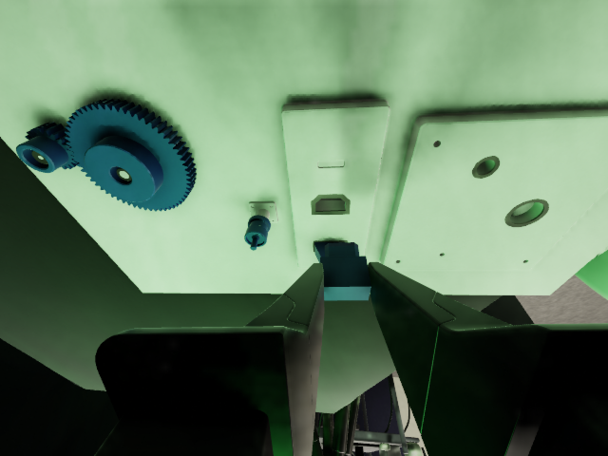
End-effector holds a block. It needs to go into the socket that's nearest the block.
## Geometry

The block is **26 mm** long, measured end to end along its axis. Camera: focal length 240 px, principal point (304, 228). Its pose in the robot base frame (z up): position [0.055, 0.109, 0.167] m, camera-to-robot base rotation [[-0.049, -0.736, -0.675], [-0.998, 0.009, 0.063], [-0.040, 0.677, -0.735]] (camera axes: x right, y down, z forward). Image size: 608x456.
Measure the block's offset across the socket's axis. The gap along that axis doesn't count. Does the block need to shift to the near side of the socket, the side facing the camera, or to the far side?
near
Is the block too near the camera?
No
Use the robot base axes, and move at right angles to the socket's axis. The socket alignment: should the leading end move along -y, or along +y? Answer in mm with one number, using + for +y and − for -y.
4.1
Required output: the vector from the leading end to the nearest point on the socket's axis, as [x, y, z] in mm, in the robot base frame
[2.2, 4.1, 0.0]
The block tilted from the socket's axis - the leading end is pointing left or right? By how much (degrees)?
0°
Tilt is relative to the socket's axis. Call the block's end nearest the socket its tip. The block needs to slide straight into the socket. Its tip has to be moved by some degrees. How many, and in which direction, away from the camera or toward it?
3 degrees, away from the camera.
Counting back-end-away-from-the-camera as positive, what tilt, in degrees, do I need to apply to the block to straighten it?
-3 degrees
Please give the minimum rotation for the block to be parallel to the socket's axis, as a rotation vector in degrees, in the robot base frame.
[0, 3, 0]
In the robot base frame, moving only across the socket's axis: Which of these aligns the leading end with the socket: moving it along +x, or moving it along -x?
+x
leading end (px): (341, 247)
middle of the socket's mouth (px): (330, 204)
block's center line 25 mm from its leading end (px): (345, 291)
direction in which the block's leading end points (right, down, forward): [0.04, -0.72, 0.70]
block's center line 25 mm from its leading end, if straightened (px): (345, 289)
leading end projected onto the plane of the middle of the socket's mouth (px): (337, 207)
